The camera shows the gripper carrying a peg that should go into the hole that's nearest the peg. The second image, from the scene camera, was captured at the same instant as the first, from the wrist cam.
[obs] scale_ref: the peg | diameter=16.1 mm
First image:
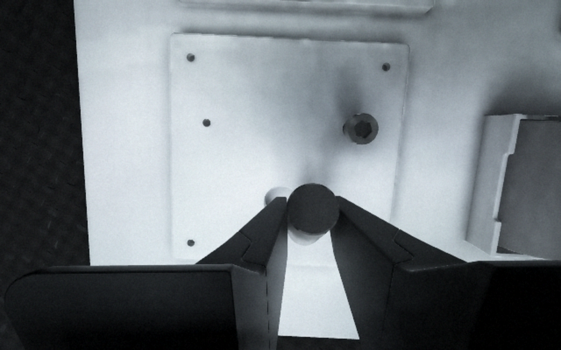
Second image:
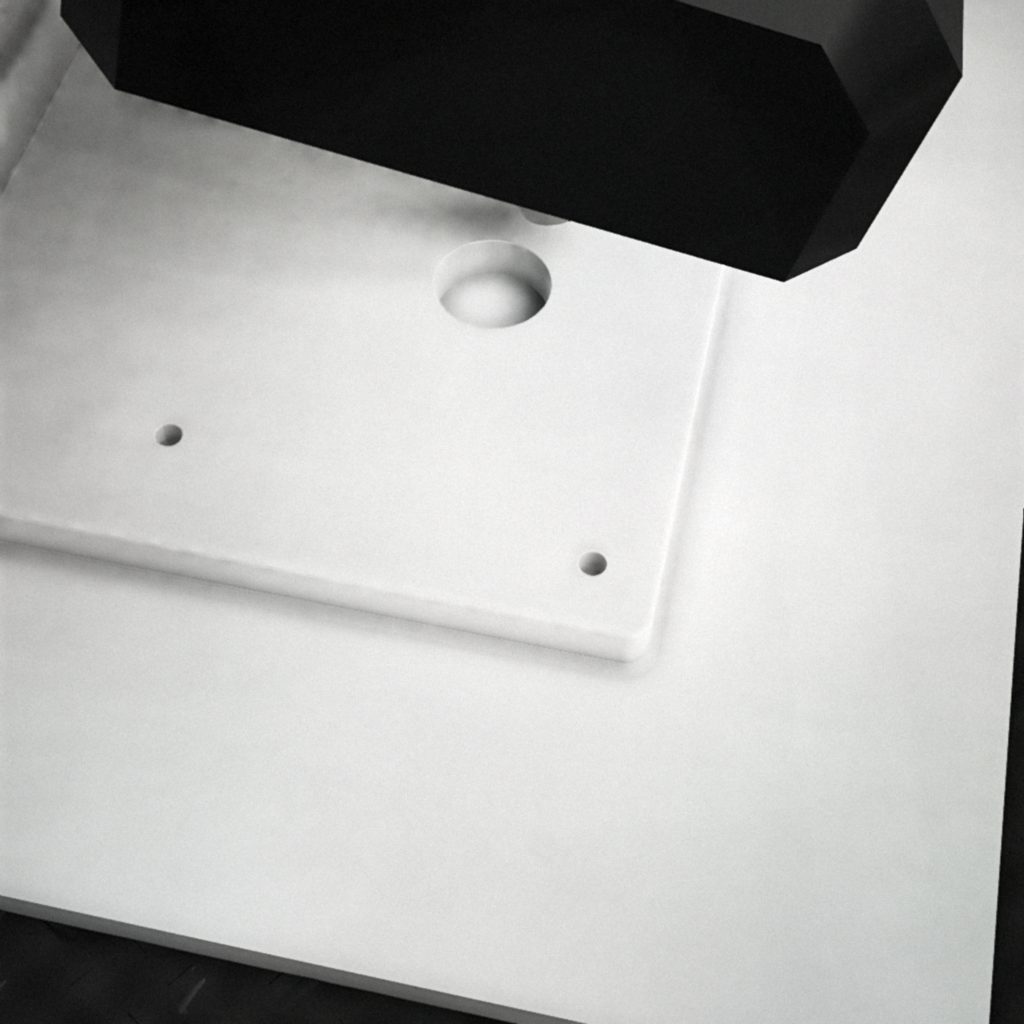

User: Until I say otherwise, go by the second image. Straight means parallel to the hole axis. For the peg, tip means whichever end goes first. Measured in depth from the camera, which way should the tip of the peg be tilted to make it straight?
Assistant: Away from the camera
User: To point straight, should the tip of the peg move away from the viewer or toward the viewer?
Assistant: away
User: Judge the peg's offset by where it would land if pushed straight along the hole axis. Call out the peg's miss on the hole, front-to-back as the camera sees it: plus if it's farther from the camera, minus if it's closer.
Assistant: +9.4 mm
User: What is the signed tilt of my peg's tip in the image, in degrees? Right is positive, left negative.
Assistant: 26°
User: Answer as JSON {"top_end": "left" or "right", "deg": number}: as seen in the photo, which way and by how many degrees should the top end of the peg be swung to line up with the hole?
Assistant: {"top_end": "right", "deg": 26}
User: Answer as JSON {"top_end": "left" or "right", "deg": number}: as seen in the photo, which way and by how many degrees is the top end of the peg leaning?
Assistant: {"top_end": "left", "deg": 26}
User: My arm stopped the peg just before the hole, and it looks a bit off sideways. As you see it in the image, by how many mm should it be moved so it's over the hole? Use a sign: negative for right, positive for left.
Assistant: +10.7 mm
